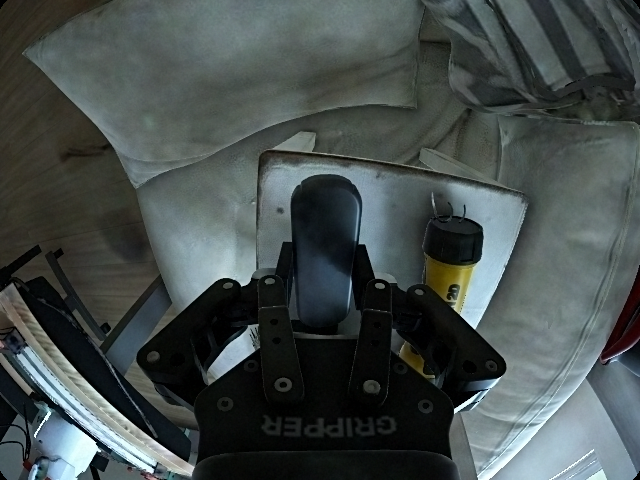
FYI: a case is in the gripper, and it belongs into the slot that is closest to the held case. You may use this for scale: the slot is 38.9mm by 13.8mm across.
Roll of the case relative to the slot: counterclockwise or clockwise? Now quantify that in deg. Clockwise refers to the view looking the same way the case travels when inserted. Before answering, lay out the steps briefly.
Across its leading end, its midline runs from (310, 323) to (334, 321)
Matched to the slot, that would run from (310, 320) to (335, 323)
So it's rolled about 14° counterclockwise
=> counterclockwise, 14 degrees

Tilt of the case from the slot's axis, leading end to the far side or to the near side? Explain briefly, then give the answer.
If it were straight, the case would be seen about 47° from end-on
It's seen about 39° from end-on
Its back end leans 47 - 39 = 8° to the near side, so its leading end points to the far side
=> far side

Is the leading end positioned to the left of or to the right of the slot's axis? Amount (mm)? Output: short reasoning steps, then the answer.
Leading end at (322, 322), slot at (312, 326)
Gap along the axis ≈ 4.1 mm
Pushed straight in, it lands at (323, 326)
Its miss has a component of 10.8 px right
Scale that way ≈ 1.32 px/mm
Offset = 10.8 / 1.32 = 8.2 mm
=> right, 8.2 mm

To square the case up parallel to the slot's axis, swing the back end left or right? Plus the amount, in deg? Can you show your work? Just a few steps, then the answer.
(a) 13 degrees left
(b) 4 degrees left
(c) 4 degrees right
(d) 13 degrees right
Leading end at (322, 322)
50 mm back along its center line: (324, 272)
If it were straight, that would be at (317, 265)
The difference has a component of 5.8 px right
At about 1.57 px/mm, that's 5.8 / 1.57 = 3.7 mm
Its back end leans asin(3.7 / 50) = 4° that way, so its leading end points left
=> b

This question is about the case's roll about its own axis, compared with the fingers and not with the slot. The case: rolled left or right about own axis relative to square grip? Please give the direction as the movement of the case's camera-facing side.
right

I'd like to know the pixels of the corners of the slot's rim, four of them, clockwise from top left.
(289, 319), (338, 321), (337, 334), (285, 331)

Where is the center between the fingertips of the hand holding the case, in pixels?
(323, 255)

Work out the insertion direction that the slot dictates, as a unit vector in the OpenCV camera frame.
[0.07, 0.90, 0.43]

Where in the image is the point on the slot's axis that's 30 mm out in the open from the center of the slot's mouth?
(308, 295)

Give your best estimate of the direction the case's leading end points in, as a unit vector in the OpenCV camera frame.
[-0.02, 0.83, 0.56]
